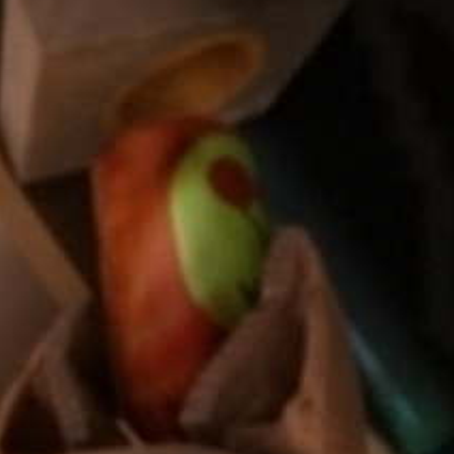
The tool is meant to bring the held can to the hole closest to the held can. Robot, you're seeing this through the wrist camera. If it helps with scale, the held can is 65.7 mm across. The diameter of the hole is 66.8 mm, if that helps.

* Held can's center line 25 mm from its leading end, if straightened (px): [193, 197]
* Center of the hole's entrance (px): [186, 91]
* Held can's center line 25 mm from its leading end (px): [177, 198]
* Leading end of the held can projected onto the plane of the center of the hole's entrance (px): [151, 112]
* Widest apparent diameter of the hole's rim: 156 px
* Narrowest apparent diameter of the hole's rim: 59 px
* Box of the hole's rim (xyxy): [114, 42, 254, 132]
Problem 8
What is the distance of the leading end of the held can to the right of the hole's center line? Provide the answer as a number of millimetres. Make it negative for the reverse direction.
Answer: -17.7
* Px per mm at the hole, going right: 2.3
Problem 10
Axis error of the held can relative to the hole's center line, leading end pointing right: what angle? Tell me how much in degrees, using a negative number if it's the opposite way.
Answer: 12.6
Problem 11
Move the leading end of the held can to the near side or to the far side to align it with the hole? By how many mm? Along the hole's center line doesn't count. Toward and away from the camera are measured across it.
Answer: Unclear from this view: somewhere between 5.0 mm to the near side and 6.0 mm to the far side. A closer look or another angle would help.
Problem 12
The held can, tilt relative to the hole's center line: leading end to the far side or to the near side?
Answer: Far side
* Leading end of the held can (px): [168, 146]
